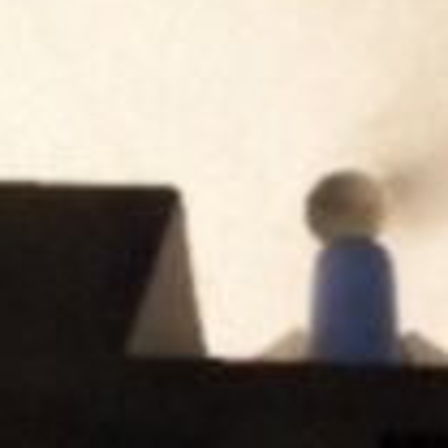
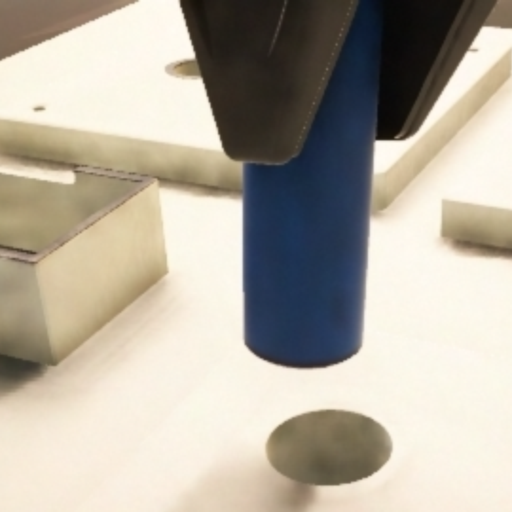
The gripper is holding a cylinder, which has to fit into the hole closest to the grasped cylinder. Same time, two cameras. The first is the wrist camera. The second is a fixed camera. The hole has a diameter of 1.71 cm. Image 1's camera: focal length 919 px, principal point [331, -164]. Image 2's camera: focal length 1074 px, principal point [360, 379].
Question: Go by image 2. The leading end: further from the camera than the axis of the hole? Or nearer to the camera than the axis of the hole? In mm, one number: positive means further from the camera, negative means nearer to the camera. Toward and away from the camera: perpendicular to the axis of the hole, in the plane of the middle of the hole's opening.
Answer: 4

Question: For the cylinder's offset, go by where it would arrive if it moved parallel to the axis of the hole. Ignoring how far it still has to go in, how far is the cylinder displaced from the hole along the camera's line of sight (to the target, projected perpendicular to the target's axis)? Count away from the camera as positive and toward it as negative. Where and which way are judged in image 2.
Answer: +4 mm

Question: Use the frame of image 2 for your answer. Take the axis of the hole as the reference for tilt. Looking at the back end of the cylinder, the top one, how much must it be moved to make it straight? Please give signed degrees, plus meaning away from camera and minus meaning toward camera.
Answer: -3°

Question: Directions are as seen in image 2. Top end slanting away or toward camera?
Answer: away

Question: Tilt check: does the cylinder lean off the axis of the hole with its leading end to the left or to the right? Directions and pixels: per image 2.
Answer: left
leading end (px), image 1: [353, 273]
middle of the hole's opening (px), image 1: [347, 209]
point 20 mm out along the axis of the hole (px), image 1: [355, 266]
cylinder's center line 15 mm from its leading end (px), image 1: [353, 323]
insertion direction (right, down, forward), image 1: [-0.06, -0.11, 0.99]
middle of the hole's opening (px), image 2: [329, 445]
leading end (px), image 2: [303, 341]
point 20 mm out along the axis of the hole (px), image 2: [325, 317]
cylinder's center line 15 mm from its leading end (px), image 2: [306, 236]
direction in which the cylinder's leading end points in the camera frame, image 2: [-0.05, 0.86, 0.50]
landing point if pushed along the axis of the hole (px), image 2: [307, 429]
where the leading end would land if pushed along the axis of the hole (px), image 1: [347, 232]

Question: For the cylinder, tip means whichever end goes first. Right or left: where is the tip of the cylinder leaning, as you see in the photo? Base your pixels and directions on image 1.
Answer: right

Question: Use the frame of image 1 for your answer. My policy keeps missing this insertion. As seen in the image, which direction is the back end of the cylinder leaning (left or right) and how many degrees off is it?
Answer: Left, 4 degrees
